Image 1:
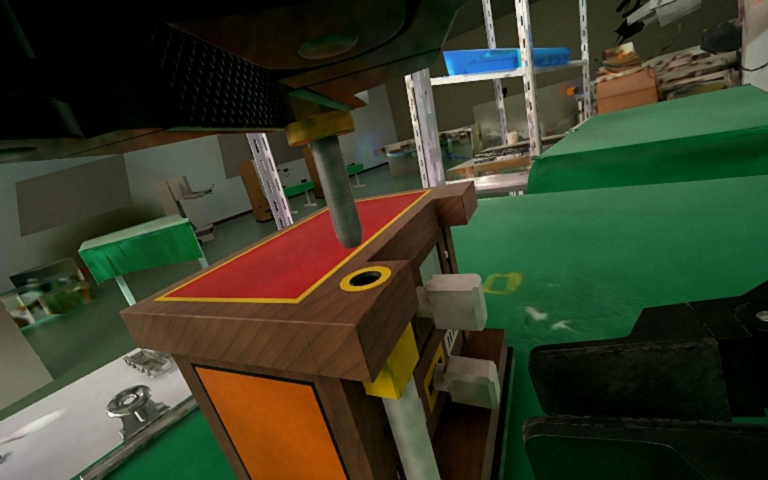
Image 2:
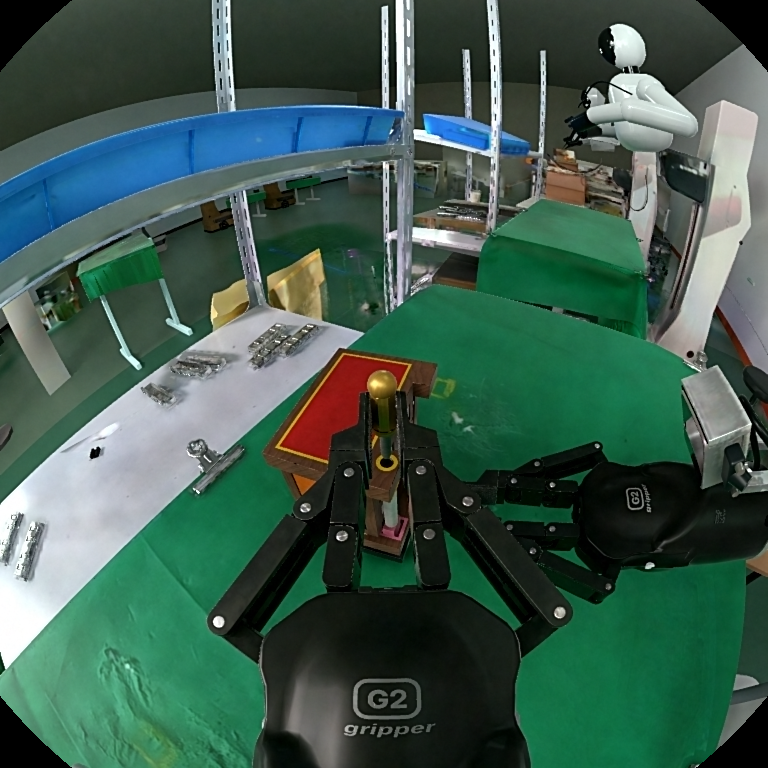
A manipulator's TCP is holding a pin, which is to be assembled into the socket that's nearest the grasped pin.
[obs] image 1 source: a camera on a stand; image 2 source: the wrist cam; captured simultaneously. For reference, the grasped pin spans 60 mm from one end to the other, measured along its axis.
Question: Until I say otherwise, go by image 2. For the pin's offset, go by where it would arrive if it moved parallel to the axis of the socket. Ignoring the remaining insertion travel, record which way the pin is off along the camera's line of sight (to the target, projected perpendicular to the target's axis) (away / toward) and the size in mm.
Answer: Toward, 3.2 mm

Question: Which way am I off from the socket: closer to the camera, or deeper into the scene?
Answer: Closer to the camera.
